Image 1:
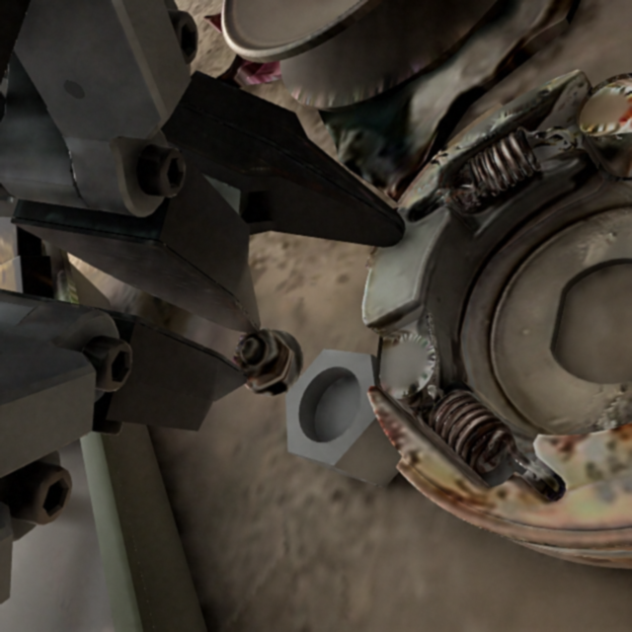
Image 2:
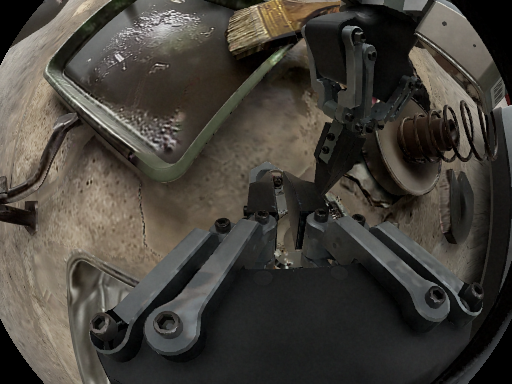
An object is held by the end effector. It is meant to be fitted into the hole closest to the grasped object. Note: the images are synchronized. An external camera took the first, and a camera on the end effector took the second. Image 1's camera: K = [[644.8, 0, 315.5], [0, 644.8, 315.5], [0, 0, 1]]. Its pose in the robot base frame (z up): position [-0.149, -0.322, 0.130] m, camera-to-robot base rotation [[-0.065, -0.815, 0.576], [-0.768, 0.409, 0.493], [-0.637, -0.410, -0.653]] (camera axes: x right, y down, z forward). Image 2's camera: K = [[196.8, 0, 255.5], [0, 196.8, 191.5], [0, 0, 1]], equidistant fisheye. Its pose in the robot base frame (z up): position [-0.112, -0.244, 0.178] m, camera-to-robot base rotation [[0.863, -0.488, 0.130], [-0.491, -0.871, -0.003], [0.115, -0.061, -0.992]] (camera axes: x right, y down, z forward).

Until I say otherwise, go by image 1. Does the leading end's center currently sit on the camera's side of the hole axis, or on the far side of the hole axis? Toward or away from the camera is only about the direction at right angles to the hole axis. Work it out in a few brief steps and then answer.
Image 1: leading end at (271, 363), hole at (328, 403)
Image 2: leading end at (275, 178), hole at (267, 179)
Let g be the gap along the axis, d the offset away from image 1's camera, and s the offset downward in image 1
s ≈ -2.1 mm
In image 1 it looks 14.6 mm out along the axis: 0.7 g + 0.71 d + 0.01 s = 14.6
In image 2 it looks 2.7 mm across the axis (down is positive): -0.67 d - 0.74 s = 2.7
Solving: g = 22.6 mm, d = -1.7 mm
Answer: camera's side

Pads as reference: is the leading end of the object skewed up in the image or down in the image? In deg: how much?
5° down

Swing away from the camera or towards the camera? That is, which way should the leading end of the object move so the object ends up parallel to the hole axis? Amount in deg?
24° towards

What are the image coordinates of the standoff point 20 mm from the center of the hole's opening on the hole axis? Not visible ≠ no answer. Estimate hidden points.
(271, 374)

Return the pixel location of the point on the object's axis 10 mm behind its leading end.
(253, 350)

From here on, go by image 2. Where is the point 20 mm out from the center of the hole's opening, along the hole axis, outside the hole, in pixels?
(271, 176)

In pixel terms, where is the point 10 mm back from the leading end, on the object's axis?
(277, 183)

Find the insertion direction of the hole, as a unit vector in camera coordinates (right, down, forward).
[-0.11, 0.06, 0.99]

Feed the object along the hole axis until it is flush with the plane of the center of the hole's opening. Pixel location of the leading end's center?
(269, 182)

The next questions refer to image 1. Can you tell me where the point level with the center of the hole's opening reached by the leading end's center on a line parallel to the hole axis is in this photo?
(337, 398)

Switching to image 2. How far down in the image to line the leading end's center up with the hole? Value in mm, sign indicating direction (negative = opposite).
-2.1

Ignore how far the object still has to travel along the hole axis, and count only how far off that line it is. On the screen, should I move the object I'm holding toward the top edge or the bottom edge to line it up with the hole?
top
